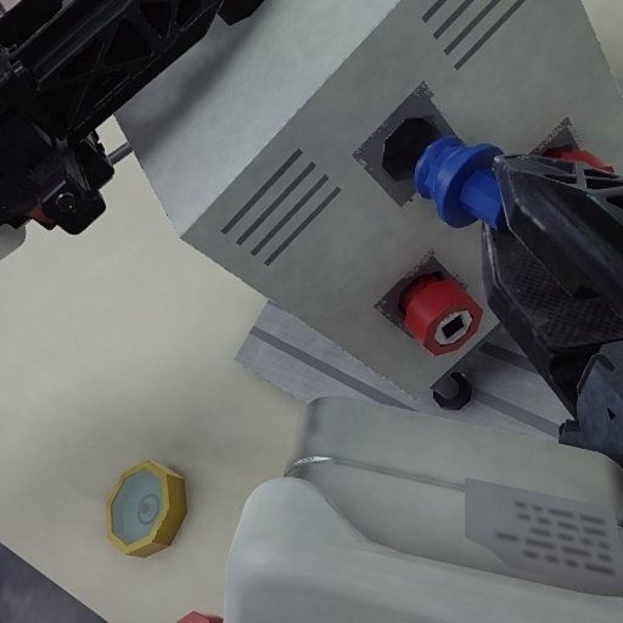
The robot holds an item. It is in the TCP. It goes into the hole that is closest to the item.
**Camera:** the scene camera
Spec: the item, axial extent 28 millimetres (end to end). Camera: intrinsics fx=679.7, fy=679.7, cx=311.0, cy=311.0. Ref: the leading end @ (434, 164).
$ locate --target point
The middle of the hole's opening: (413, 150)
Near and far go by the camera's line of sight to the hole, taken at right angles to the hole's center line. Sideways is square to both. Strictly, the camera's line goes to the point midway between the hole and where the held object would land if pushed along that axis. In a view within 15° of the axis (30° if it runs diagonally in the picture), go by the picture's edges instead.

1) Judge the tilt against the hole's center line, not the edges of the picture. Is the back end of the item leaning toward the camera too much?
No
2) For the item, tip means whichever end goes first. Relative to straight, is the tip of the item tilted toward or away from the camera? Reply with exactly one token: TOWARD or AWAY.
TOWARD
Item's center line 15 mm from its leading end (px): (474, 188)
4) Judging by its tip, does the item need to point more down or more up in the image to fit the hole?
up
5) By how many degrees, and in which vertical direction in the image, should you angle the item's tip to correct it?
6° up
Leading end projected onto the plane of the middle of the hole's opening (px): (414, 148)
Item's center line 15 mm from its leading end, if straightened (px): (466, 189)
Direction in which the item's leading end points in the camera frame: [-0.58, -0.54, 0.61]
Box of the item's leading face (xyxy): [410, 134, 457, 193]
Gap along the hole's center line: 10.7 mm
